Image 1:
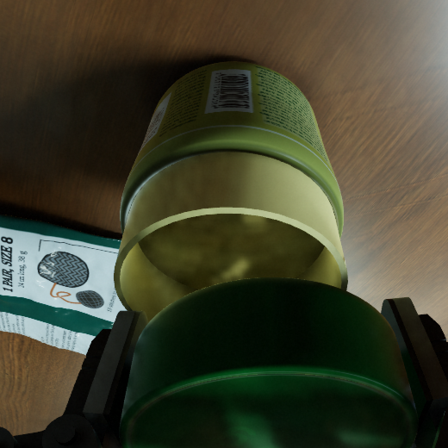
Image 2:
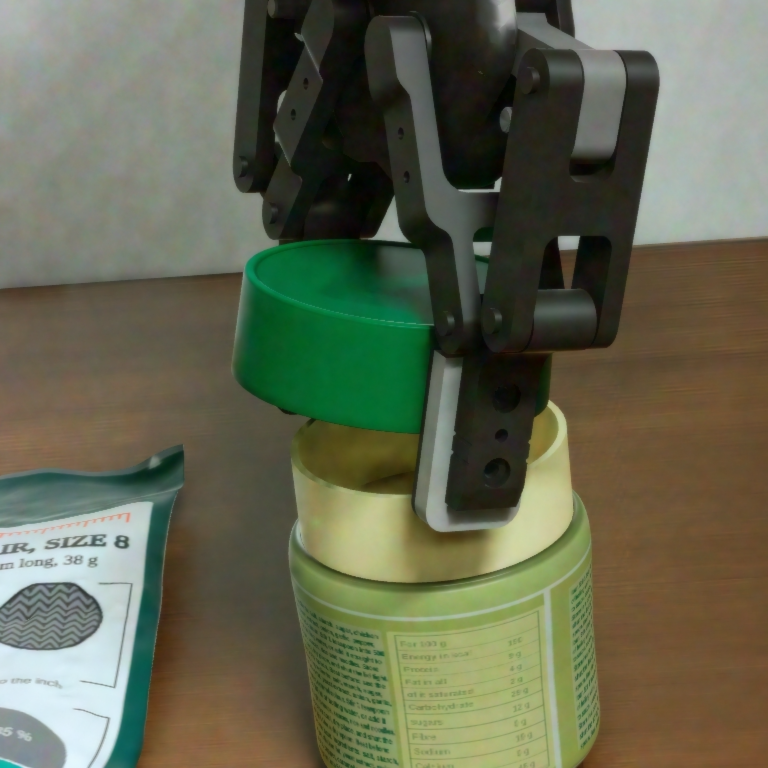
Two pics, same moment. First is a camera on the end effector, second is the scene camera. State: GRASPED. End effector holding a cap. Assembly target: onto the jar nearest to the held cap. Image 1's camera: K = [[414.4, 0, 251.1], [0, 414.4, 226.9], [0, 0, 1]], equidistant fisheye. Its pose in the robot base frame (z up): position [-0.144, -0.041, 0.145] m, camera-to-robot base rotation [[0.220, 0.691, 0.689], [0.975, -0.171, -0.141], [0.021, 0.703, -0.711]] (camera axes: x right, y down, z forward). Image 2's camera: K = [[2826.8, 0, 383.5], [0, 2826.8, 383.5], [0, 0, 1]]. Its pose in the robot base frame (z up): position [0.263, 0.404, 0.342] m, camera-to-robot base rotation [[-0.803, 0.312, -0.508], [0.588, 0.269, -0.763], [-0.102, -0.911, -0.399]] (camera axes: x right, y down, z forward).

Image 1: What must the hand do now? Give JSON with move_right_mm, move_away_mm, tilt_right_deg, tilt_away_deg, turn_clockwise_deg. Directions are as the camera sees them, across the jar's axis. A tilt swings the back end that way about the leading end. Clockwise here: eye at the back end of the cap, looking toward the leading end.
{"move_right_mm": -9.0, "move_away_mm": -11.1, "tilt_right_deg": 1, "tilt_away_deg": 13, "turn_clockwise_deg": 0}
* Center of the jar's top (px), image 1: [230, 295]
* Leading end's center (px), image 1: [267, 380]
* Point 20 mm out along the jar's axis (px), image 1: [229, 363]
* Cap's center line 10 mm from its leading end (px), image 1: [268, 412]
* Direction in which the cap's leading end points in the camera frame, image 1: [0.00, -0.52, 0.85]
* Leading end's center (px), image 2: [390, 381]
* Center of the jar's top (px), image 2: [428, 436]
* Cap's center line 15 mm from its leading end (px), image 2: [397, 314]
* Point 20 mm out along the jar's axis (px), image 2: [419, 353]
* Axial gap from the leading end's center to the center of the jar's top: 19.5 mm
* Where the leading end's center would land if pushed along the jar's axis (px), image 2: [399, 463]
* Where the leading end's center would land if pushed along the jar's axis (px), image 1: [264, 317]

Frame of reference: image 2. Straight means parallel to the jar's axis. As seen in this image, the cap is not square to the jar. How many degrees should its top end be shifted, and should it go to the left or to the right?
12 degrees, to the left

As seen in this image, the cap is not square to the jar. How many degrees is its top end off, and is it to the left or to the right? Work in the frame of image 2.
12 degrees, to the right
